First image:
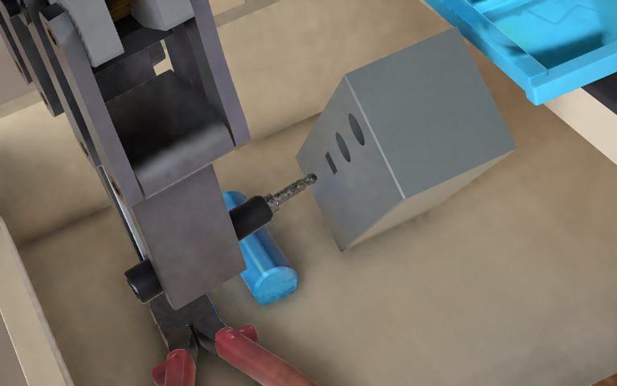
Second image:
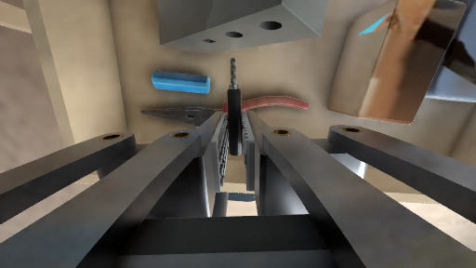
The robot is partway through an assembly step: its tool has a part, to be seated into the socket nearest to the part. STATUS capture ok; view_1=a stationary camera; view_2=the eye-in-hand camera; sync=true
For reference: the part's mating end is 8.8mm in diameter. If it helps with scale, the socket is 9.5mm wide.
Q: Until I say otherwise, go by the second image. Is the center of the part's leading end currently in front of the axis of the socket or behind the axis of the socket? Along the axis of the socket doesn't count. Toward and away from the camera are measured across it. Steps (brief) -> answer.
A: The second image: leading end at [232, 57], socket at [234, 34]
The first image: leading end at [315, 175], socket at [343, 147]
Let g be the gap along the axis, d the offset away from the second image's camera, and s the offset to the right in the second image
s ≈ 0.0 mm
In the second image it looks 11.1 mm out along the axis: 0.96 g + 0.27 d = 11.1
In the first image it looks 4.3 mm across the axis (down is positive): 0.76 d + 0.65 s = 4.3
Solving: g = 10.0 mm, d = 5.7 mm
So: behind

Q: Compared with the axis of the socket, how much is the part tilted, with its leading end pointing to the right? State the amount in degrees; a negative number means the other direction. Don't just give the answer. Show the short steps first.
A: Leading end at [232, 57]
50 mm back along its center line: [235, 137]
If it were straight, that would be at [227, 139]
The difference has a component of 8.0 px to the right
At about 1.47 px/mm, that's 8.0 / 1.47 = 5.4 mm
Its tail end leans asin(5.4 / 50) = 6° that way, so its leading end points to the left
So: -6

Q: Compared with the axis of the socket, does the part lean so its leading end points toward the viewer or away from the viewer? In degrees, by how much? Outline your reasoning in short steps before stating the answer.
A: If it were straight, the part would be seen about 81° from end-on
It's seen about 85° from end-on
Its tail end leans 85 - 81 = 4° away from the viewer, so its leading end points toward the viewer
So: toward, 4°
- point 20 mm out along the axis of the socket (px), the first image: [280, 175]
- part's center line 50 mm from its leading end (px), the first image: [168, 266]
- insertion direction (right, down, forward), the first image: [0.89, -0.40, 0.20]
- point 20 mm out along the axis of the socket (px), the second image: [231, 75]
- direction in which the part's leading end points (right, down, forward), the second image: [-0.03, -0.93, -0.37]
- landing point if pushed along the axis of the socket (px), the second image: [233, 38]
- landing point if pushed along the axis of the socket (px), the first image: [346, 162]
